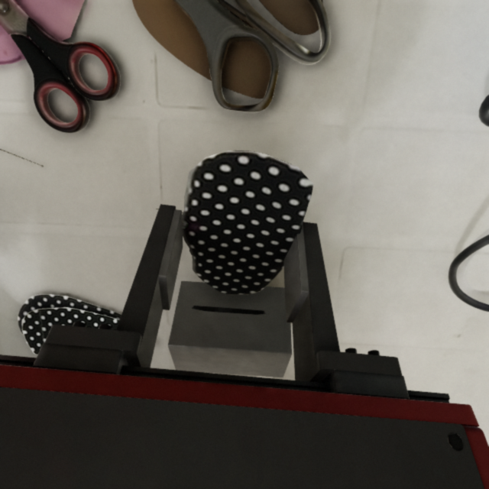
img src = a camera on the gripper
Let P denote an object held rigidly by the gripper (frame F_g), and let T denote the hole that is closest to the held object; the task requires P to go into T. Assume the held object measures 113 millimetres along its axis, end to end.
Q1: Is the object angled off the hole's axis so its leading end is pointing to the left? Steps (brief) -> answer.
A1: Leading end at (230, 293)
50 mm back along its center line: (238, 250)
If it were straight, that would be at (231, 241)
The difference has a component of 6.6 px to the right
At about 1.98 px/mm, that's 6.6 / 1.98 = 3.3 mm
Its back end leans asin(3.3 / 50) = 4° that way, so its leading end points to the left
=> Yes
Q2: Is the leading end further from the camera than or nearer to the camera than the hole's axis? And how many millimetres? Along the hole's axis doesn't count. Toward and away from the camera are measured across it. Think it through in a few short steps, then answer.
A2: Leading end at (230, 293), hole at (228, 310)
Gap along the axis ≈ 10.2 mm
Pushed straight in, it lands at (230, 301)
Its miss has a component of 8.5 px further from the camera
Scale that way ≈ 1.38 px/mm
Offset = 8.5 / 1.38 = 6.2 mm
=> 6.2 mm further
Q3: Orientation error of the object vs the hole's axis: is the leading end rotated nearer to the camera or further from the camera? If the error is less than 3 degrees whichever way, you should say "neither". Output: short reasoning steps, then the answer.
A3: Leading end at (230, 293)
50 mm back along its center line: (238, 250)
If it were straight, that would be at (231, 241)
The difference has a component of 8.7 px nearer to the camera
At about 1.52 px/mm, that's 8.7 / 1.52 = 5.7 mm
Its back end leans asin(5.7 / 50) = 7° that way, so its leading end points further from the camera
=> Further
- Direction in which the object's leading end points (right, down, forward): [-0.11, 0.55, 0.83]
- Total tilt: 8 degrees
